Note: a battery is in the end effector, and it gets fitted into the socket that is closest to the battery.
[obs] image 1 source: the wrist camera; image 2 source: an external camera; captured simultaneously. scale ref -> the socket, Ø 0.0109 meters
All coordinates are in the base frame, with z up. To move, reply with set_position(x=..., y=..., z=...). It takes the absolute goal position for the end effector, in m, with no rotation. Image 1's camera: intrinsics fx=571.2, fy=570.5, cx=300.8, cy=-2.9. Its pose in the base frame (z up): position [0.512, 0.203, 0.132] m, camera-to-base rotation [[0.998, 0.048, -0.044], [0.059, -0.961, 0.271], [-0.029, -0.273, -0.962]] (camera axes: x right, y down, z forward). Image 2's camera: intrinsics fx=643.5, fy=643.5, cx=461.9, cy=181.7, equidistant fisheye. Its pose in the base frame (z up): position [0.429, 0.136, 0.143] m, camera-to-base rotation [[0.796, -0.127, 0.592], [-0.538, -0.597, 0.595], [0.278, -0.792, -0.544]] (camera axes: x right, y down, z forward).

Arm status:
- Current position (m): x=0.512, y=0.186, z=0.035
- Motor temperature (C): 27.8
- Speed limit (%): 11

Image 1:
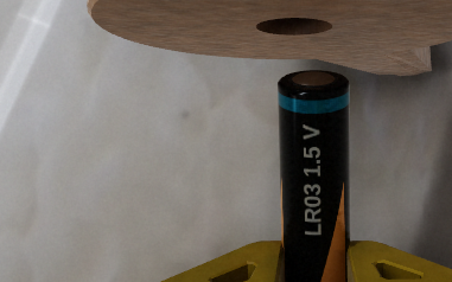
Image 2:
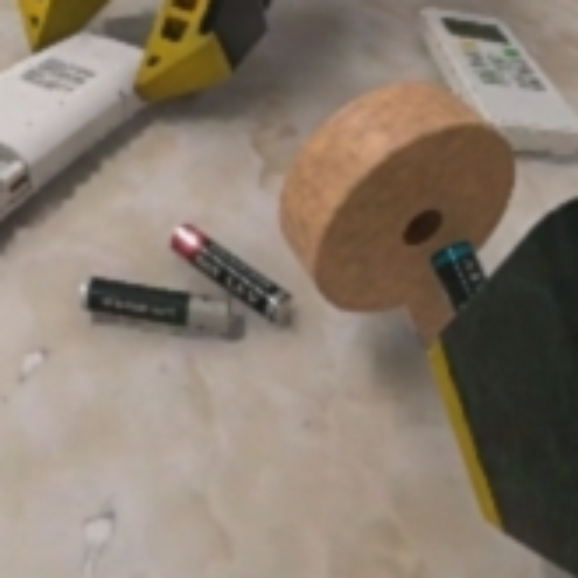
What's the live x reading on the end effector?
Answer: 0.512
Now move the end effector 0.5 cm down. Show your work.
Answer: Now at x=0.512, y=0.186, z=0.035
Move by x=0.000, y=0.000, z=-0.005
x: 0.512 + 0.000 = 0.512
y: 0.186 + 0.000 = 0.186
z: 0.035 - 0.005 = 0.030
Final answer: set_position(x=0.512, y=0.186, z=0.030)
